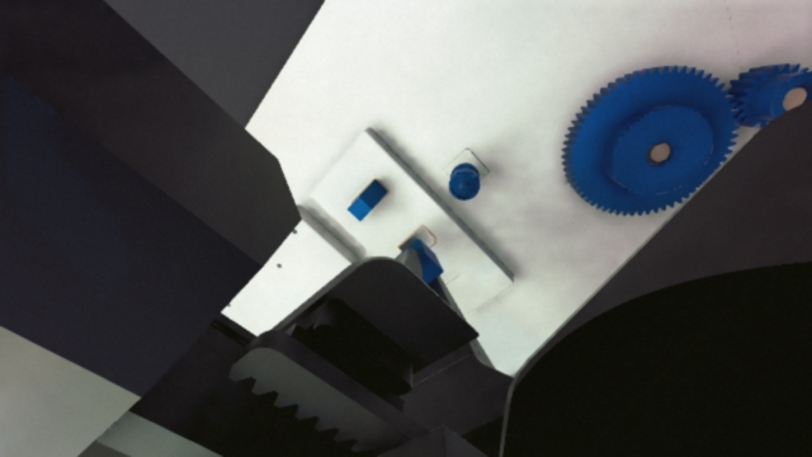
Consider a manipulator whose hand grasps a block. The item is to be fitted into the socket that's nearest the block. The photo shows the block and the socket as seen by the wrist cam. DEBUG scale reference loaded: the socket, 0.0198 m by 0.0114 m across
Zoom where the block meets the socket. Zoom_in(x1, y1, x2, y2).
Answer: zoom_in(350, 180, 480, 310)
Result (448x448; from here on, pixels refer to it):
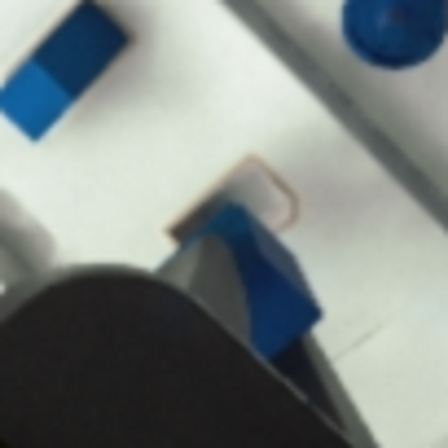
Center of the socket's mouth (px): (233, 221)
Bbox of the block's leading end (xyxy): [153, 201, 256, 298]
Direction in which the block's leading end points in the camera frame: [-0.10, -0.34, 0.93]
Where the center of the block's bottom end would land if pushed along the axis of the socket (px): (222, 211)
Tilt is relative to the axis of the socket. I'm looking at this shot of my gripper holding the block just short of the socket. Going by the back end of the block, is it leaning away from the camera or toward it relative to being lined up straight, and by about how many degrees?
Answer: Toward the camera, 9.4°
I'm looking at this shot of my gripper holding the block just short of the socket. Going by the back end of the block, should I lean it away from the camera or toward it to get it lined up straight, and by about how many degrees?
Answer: Away from the camera, 9.4°
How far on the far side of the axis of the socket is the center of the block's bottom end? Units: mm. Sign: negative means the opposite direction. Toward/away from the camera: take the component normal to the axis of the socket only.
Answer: -1
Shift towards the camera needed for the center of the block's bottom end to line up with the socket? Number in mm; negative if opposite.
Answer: -1
